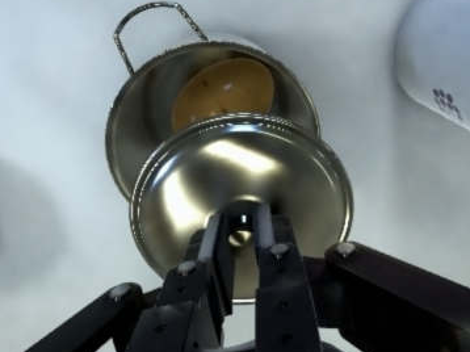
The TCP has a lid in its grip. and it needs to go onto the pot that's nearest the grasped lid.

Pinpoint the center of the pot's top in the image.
(216, 149)
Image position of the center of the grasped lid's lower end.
(243, 217)
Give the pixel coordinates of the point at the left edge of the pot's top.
(105, 157)
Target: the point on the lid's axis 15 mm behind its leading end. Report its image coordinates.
(244, 240)
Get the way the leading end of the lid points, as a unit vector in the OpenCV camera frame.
[-0.06, -0.34, 0.94]
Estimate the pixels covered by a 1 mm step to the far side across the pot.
2.1
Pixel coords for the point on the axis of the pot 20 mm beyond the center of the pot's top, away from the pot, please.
(216, 168)
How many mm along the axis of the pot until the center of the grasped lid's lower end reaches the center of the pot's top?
14.0 mm
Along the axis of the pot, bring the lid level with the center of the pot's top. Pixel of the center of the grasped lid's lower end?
(241, 200)
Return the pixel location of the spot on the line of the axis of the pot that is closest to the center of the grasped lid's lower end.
(216, 162)
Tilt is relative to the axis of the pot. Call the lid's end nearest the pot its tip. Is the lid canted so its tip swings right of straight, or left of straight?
Right
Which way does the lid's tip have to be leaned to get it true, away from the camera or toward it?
Away
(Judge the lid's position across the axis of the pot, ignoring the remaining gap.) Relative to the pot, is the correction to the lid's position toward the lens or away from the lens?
Toward the lens
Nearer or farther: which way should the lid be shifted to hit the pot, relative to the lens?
Nearer
